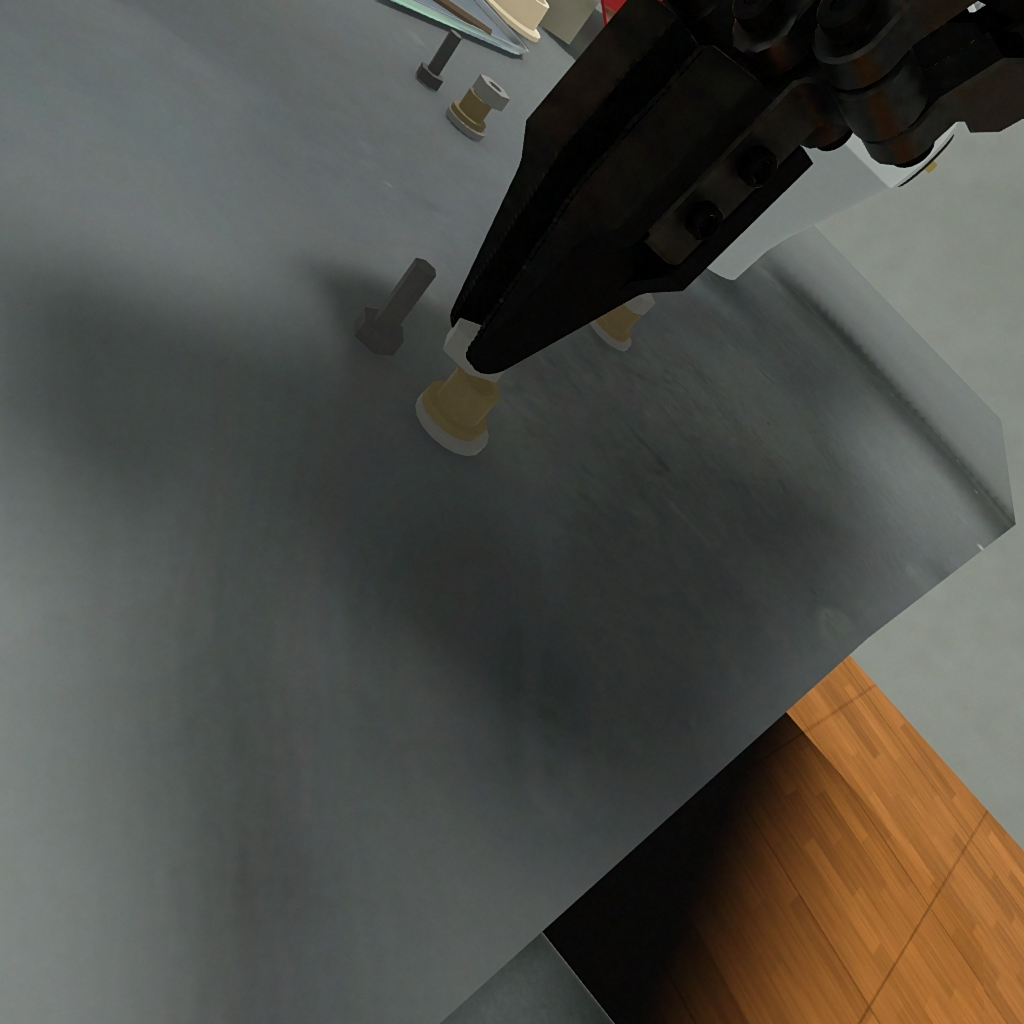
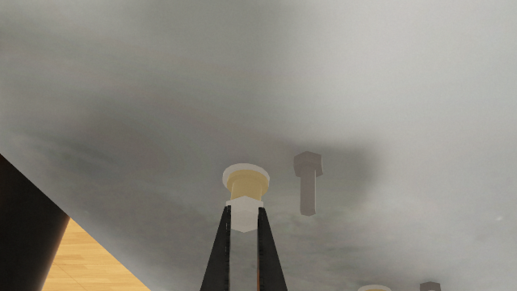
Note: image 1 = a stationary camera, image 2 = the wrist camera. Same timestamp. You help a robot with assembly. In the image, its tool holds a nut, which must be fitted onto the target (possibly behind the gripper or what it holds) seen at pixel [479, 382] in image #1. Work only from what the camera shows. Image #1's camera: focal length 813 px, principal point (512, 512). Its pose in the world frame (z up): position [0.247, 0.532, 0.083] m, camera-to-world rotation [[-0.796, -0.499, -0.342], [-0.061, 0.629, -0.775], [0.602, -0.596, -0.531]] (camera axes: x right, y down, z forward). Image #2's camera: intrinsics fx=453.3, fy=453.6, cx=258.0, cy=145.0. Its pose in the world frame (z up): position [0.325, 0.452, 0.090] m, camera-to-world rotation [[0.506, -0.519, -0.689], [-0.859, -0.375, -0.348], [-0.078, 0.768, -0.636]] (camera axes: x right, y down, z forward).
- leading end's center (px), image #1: (471, 358)
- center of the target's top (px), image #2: (245, 204)
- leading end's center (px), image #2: (244, 207)
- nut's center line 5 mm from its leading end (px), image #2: (244, 221)
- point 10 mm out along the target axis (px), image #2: (242, 232)
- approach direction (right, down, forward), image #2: [0.08, -0.77, 0.64]
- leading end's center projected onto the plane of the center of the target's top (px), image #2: (245, 195)
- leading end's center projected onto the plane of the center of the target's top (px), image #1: (457, 375)
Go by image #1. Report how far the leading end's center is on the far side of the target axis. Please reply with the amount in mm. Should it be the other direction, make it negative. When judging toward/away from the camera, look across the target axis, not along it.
-3
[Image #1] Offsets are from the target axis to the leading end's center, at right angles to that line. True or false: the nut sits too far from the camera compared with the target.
False
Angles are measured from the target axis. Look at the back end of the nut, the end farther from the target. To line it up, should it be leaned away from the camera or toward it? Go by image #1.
Toward it
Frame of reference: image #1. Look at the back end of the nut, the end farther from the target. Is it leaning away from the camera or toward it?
Away
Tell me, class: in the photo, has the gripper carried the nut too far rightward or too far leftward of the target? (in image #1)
It has carried it too far leftward.
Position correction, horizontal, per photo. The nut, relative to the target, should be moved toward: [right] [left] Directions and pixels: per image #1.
Right
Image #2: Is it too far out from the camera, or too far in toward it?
Too far in toward the camera, 5 mm.
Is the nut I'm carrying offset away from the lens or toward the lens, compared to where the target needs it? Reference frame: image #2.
It's offset toward the lens.
